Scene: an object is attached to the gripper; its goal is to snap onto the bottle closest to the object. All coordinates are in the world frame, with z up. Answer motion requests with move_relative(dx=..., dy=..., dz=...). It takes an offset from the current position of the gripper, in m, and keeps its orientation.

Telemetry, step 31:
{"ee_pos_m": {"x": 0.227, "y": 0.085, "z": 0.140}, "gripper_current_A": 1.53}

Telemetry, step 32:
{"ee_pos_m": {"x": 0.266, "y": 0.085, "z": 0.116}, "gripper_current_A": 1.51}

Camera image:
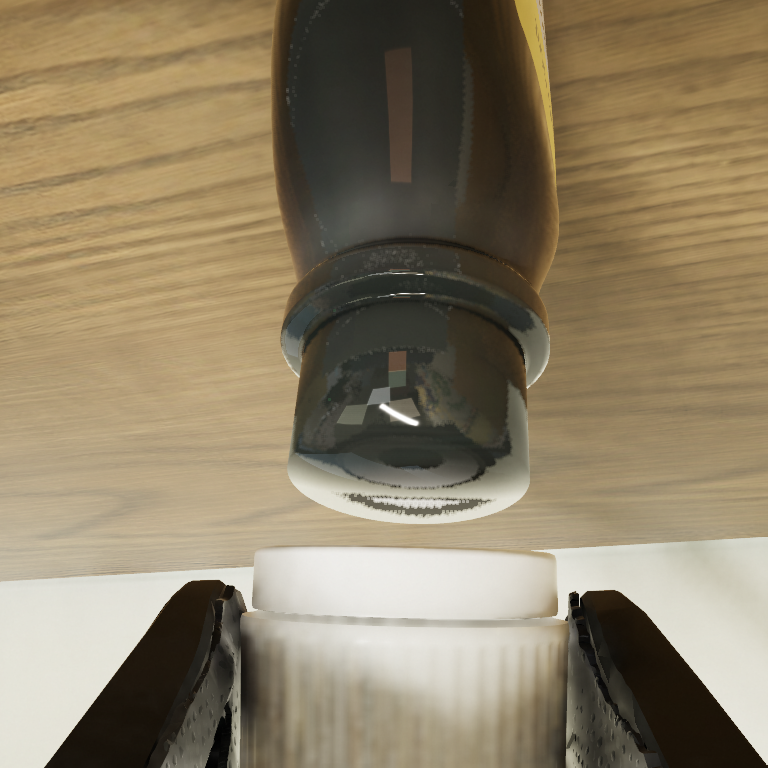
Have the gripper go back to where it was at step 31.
move_relative(dx=-0.039, dy=0.000, dz=0.024)
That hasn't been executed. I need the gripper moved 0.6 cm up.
move_relative(dx=0.000, dy=0.000, dz=0.006)
